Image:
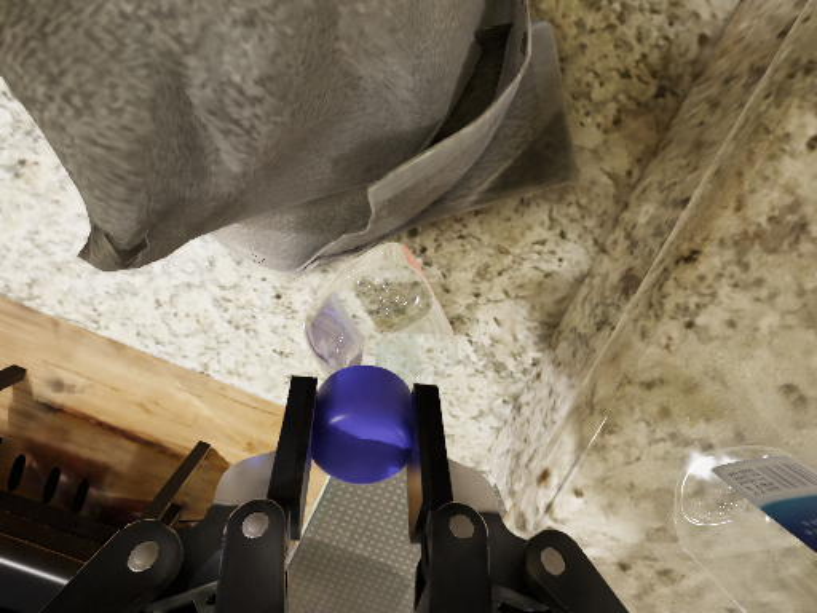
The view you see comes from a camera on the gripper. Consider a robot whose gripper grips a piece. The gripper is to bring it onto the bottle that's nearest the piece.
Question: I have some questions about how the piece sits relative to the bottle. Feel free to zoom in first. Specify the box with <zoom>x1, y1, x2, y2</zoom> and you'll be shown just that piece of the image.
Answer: <zoom>250, 340, 430, 520</zoom>
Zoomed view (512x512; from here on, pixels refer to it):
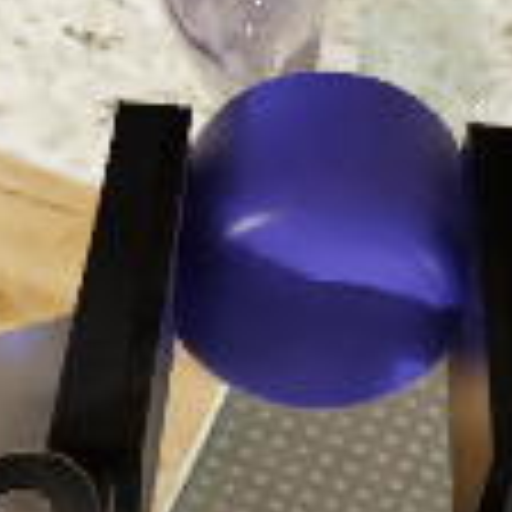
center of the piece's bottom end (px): x=327, y=184
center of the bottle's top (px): x=369, y=122
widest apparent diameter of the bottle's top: 212 px
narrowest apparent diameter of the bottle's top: 193 px
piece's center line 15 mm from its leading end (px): x=320, y=282
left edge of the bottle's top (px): x=262, y=116
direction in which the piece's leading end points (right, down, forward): [-0.05, -0.45, 0.89]
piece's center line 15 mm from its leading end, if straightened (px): x=319, y=253
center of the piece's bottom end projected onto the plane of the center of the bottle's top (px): x=332, y=138
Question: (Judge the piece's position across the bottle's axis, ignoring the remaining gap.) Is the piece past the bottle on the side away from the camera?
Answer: Yes
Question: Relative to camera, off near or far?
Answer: Far
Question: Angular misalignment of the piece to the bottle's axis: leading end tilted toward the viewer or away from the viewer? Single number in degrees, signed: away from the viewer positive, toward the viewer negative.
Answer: -13
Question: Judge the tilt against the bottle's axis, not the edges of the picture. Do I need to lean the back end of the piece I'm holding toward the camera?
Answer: Yes.
